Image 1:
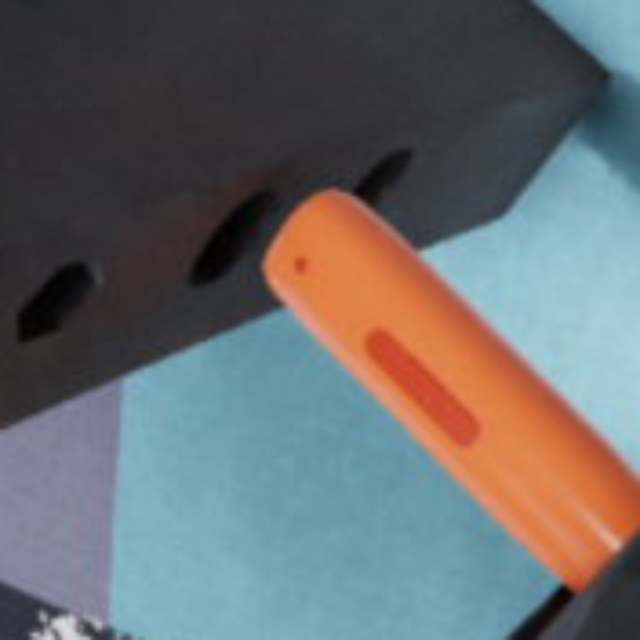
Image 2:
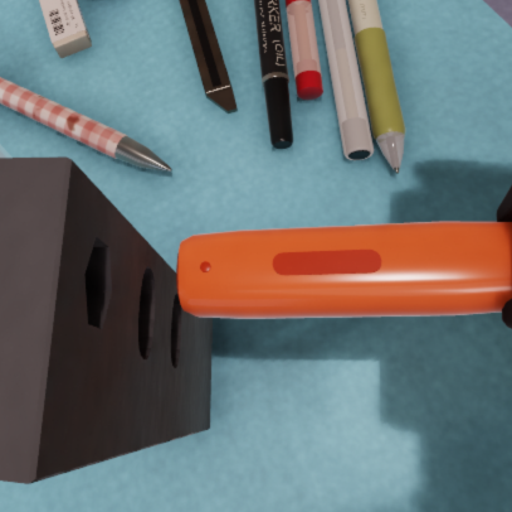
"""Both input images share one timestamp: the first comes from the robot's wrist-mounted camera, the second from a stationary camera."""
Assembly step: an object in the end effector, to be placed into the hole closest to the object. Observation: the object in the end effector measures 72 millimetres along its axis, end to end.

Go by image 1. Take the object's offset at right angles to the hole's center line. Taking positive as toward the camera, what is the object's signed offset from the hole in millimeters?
+3.4 mm
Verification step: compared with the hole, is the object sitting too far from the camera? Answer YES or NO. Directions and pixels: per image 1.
NO
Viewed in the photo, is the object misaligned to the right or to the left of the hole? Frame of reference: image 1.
Right
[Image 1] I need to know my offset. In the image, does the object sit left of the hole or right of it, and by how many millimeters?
Right of it, 6.3 mm
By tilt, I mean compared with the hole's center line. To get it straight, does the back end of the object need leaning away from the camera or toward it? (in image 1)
Away from the camera
